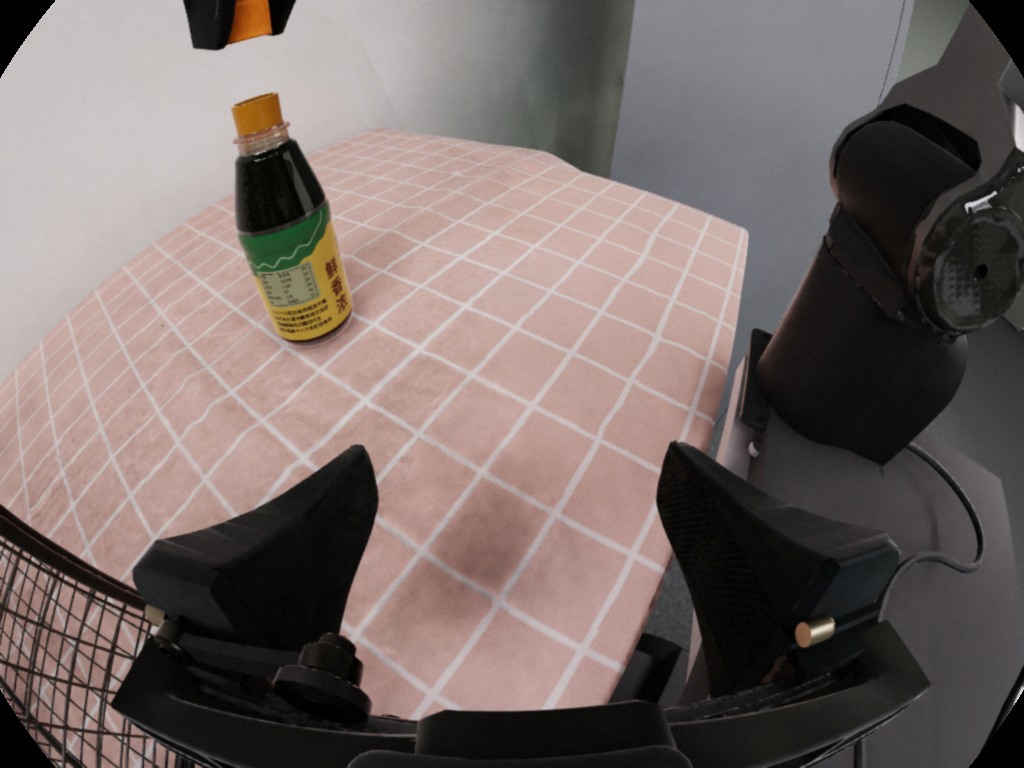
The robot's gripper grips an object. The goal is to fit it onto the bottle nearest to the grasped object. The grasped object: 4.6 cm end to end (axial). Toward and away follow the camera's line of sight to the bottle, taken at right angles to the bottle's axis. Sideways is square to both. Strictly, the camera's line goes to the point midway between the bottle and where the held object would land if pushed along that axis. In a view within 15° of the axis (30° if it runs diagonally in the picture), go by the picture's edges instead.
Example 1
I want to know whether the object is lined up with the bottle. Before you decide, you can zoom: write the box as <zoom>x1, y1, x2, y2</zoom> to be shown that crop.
<zoom>180, 0, 350, 170</zoom>
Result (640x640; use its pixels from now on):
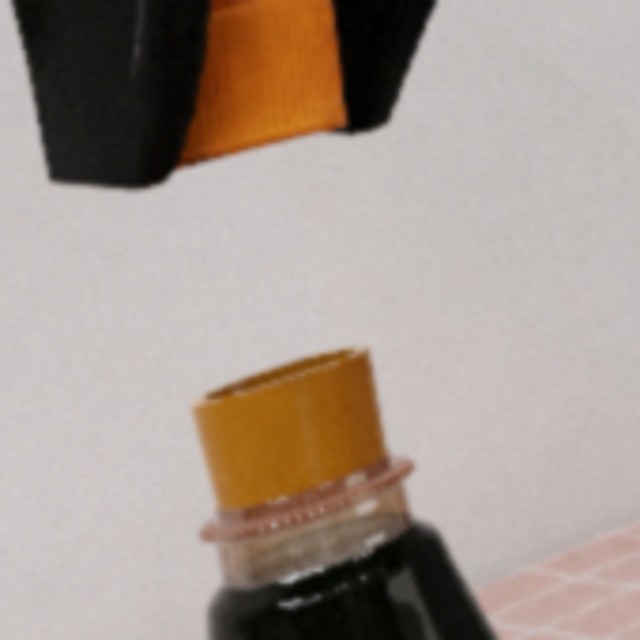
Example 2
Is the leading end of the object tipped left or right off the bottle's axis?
left
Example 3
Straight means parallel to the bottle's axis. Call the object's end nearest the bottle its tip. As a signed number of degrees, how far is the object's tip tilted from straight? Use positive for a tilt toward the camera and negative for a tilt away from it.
-2°
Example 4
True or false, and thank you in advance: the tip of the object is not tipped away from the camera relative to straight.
False
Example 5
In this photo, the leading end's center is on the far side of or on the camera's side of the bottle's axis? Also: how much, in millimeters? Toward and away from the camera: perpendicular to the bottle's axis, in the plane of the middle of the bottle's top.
Unclear from this view: somewhere between 1.0 mm to the camera's side and 24.0 mm to the far side. A closer look or another angle would help.
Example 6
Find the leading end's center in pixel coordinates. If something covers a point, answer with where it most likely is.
[230, 154]
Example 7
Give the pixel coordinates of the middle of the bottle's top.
[278, 373]
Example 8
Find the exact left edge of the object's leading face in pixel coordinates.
[113, 188]
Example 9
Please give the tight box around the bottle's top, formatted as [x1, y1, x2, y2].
[188, 345, 369, 405]
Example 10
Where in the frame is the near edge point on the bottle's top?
[280, 381]
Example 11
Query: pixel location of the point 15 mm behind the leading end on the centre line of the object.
[220, 50]
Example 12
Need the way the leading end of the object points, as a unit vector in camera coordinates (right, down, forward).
[-0.09, 0.63, 0.77]
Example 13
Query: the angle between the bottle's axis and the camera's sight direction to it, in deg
85°
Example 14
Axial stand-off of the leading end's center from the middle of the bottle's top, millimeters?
32.6 mm
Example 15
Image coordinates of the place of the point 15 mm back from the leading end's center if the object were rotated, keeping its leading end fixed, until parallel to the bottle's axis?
[216, 52]
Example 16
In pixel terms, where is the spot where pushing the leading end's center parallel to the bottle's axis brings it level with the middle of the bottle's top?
[267, 376]
